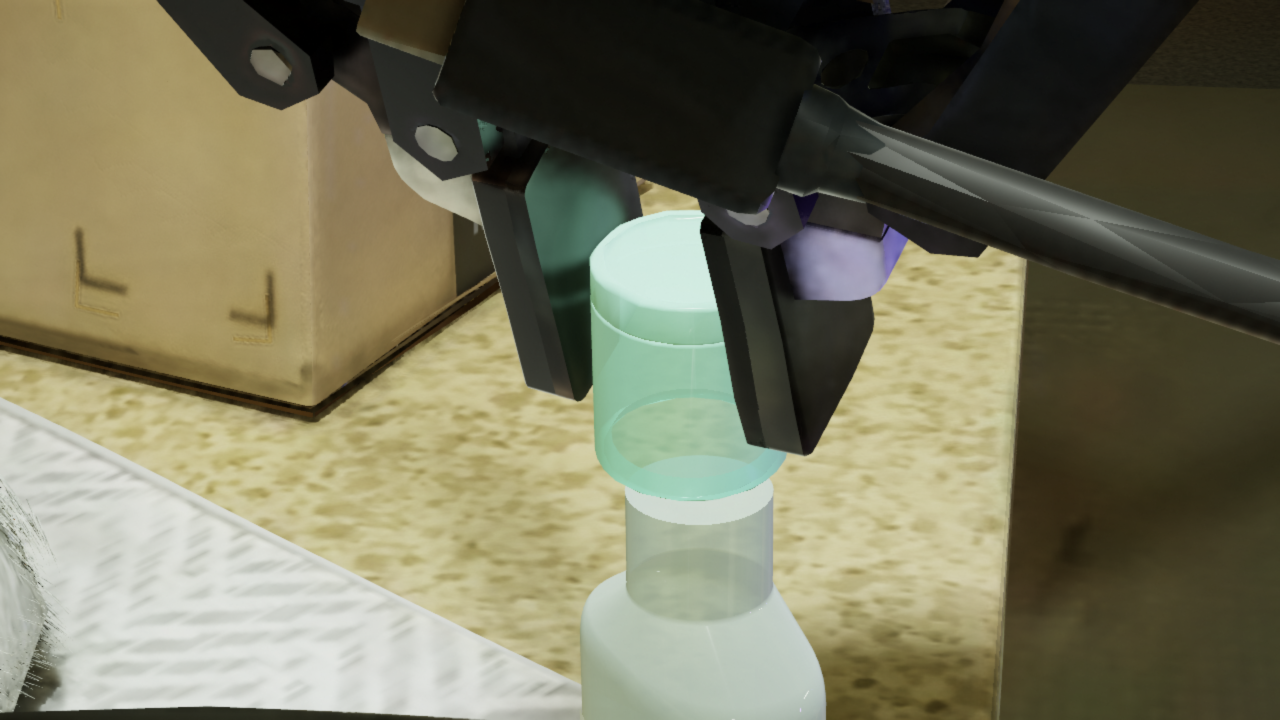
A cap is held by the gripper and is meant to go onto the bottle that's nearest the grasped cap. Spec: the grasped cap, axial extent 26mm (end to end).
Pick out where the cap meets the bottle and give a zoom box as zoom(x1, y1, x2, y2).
zoom(370, 100, 880, 610)
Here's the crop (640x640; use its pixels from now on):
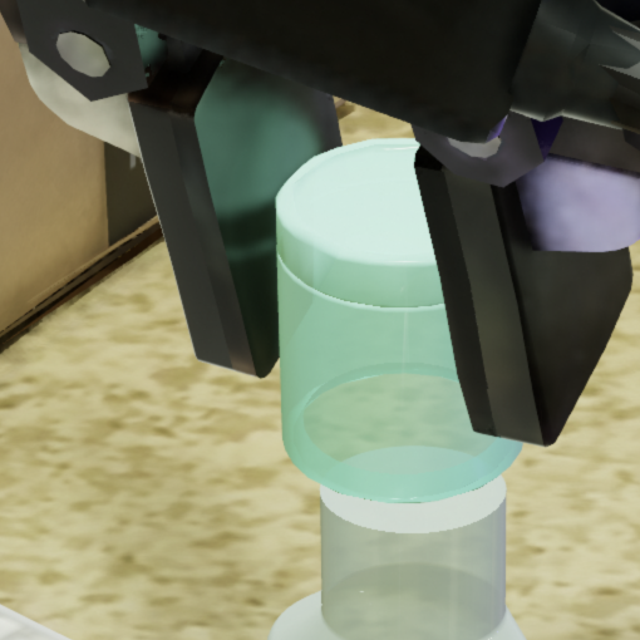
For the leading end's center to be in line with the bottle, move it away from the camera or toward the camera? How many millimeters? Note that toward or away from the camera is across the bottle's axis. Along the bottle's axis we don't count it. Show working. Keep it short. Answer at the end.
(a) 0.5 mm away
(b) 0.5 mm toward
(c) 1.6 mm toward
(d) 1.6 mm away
Leading end at (403,435), bottle at (413,488)
Gap along the axis ≈ 6.4 mm
Pushed straight on, it lands at (404,496)
Its miss has a component of 8.0 px toward the camera
Scale that way ≈ 5.01 px/mm
Offset = 8.0 / 5.01 = 1.6 mm
=> d
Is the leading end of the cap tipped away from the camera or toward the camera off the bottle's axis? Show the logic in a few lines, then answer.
If it were straight, the cap would be seen about 63° from end-on
It's seen about 56° from end-on
Its rear end leans 63 - 56 = 7° toward the camera, so its leading end points away from the camera
=> Away
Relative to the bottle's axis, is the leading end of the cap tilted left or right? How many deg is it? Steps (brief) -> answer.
Leading end at (403,435)
20 mm back along its center line: (401,250)
If it were straight, that would be at (401,237)
The difference has a component of 0.4 px right
At about 11.13 px/mm, that's 0.4 / 11.13 = 0.0 mm
Its rear end leans asin(0.0 / 20) = 0° that way
=> 0 degrees
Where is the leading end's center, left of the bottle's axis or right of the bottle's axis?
Left
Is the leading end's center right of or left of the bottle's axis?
Left
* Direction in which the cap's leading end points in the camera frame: [0.02, 0.85, 0.53]
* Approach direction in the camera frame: [0.02, 0.91, 0.42]
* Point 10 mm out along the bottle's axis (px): (412,392)
